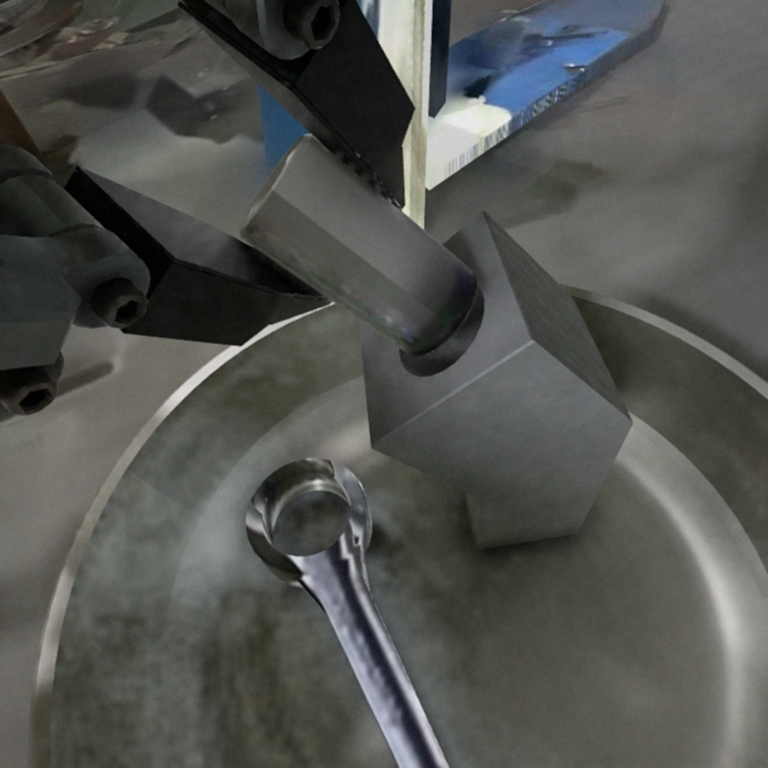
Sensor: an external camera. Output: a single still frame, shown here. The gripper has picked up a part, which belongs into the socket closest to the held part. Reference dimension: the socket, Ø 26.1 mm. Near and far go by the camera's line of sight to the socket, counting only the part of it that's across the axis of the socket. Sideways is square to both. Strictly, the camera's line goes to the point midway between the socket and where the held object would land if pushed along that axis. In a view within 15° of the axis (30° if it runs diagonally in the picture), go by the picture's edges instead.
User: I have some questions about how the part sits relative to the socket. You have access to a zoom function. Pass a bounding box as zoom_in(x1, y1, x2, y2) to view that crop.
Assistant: zoom_in(250, 130, 680, 560)
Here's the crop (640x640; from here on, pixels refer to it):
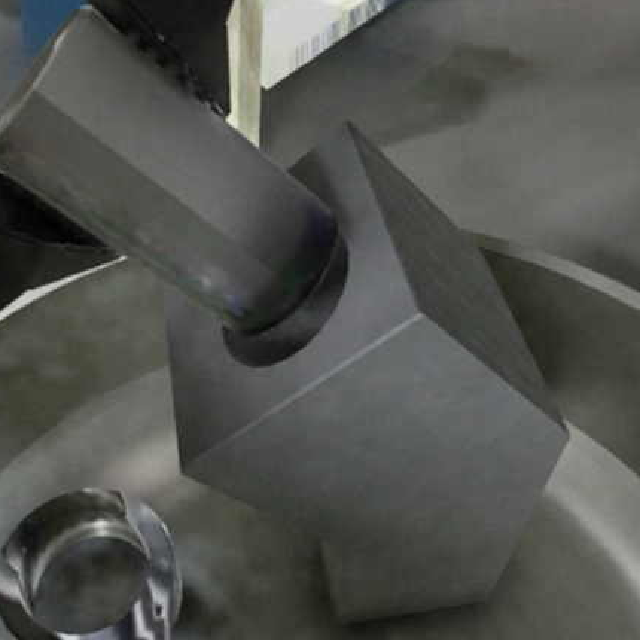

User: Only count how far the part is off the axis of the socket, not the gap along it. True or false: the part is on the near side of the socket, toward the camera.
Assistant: True

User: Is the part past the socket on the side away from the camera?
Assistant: No

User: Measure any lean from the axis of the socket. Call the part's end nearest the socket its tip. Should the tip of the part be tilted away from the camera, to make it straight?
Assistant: Yes

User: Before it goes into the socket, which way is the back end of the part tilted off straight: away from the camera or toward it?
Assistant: The back end is tilted 10° away from the camera.

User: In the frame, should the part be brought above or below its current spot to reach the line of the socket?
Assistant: Below

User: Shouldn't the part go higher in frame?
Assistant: No

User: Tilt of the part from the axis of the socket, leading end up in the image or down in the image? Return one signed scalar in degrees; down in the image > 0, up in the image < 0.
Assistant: 1

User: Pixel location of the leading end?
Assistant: (284, 274)

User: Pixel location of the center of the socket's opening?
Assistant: (281, 292)

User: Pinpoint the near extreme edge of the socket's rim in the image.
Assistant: (325, 325)

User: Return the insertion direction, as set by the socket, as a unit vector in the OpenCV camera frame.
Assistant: [0.70, 0.40, 0.59]

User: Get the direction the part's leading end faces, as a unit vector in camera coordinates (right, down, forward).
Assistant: [0.75, 0.49, 0.44]

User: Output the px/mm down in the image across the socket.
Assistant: 6.3

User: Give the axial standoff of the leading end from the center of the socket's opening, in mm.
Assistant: 2.5

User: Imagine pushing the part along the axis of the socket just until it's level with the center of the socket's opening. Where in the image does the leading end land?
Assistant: (295, 282)
